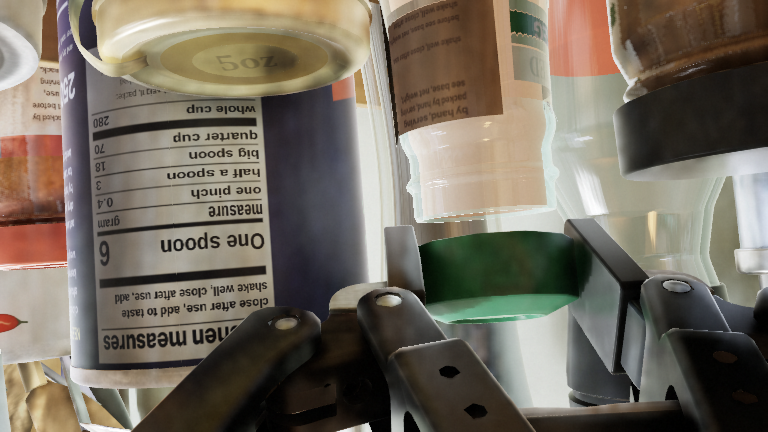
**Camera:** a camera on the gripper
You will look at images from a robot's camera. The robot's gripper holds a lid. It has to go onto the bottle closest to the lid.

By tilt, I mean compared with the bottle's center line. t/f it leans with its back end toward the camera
true
